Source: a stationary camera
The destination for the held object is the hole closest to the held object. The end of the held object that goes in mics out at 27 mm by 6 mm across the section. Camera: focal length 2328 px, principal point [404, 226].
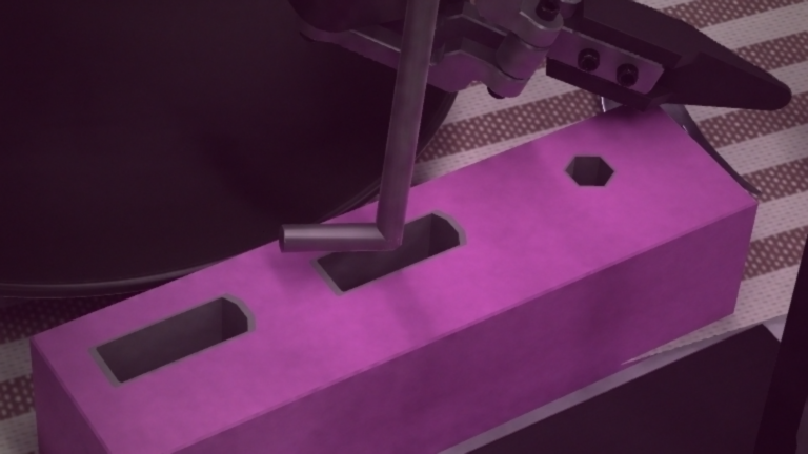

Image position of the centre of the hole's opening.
[391, 250]
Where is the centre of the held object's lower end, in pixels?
[339, 248]
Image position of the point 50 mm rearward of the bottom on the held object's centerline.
[366, 55]
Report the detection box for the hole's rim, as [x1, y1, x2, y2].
[318, 213, 459, 292]
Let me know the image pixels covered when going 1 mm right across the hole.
4.5
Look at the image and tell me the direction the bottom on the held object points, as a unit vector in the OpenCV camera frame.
[-0.13, 0.81, 0.58]
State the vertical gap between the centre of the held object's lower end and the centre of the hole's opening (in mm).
5.9 mm
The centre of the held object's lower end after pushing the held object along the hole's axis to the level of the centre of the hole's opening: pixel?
[339, 266]
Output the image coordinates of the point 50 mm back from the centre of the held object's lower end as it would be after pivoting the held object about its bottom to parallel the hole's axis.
[348, 76]
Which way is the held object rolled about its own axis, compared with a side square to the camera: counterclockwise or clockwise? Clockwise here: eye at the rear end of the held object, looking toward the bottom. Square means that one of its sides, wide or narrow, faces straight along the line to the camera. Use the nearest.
Counterclockwise
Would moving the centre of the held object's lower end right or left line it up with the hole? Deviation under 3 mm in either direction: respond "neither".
Right
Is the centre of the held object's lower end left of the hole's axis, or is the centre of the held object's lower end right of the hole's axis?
Left
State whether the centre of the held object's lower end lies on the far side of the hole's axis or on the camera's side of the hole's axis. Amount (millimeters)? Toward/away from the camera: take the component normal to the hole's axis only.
Camera's side, 6.1 mm
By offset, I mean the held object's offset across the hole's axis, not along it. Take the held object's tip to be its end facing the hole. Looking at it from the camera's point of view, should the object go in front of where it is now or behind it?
behind
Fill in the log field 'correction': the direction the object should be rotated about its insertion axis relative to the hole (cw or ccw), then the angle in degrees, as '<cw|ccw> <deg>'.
ccw 21
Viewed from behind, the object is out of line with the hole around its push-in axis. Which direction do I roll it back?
Counterclockwise
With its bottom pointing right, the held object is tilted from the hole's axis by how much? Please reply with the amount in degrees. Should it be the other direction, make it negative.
-4
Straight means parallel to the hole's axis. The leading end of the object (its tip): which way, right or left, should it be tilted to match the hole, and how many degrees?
Right, 4°
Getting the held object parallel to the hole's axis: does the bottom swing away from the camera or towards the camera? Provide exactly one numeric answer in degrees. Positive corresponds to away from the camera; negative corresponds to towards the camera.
9
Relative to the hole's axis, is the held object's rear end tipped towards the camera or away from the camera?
Away
